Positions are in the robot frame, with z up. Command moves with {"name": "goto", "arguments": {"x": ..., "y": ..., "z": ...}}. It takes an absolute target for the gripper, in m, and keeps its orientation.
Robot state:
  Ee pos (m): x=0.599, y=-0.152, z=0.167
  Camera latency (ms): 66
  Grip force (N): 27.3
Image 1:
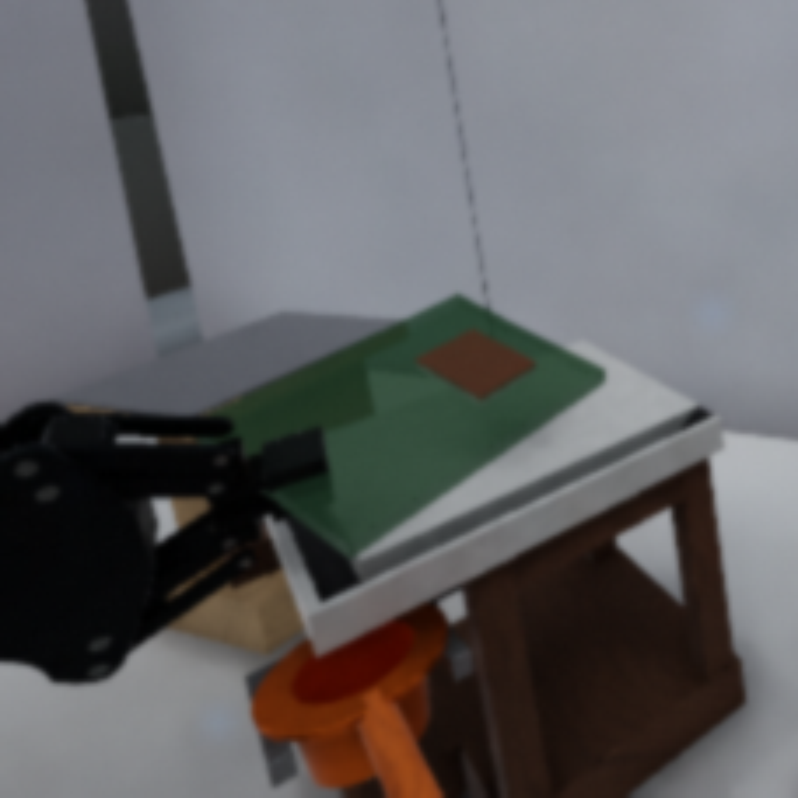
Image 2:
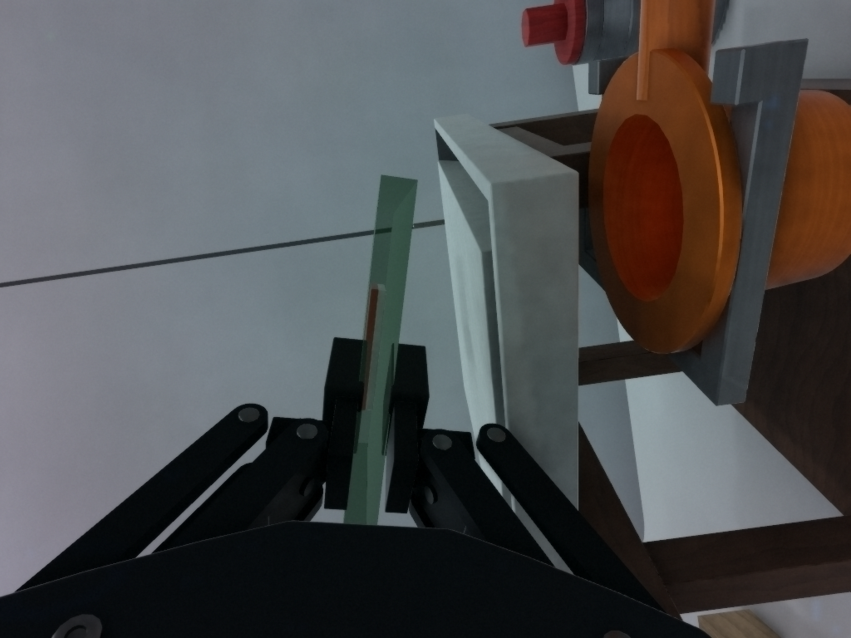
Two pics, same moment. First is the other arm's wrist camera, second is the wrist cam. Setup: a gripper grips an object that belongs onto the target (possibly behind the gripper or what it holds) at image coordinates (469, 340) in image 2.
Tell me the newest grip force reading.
27.3 N
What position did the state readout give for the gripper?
x=0.599, y=-0.152, z=0.167
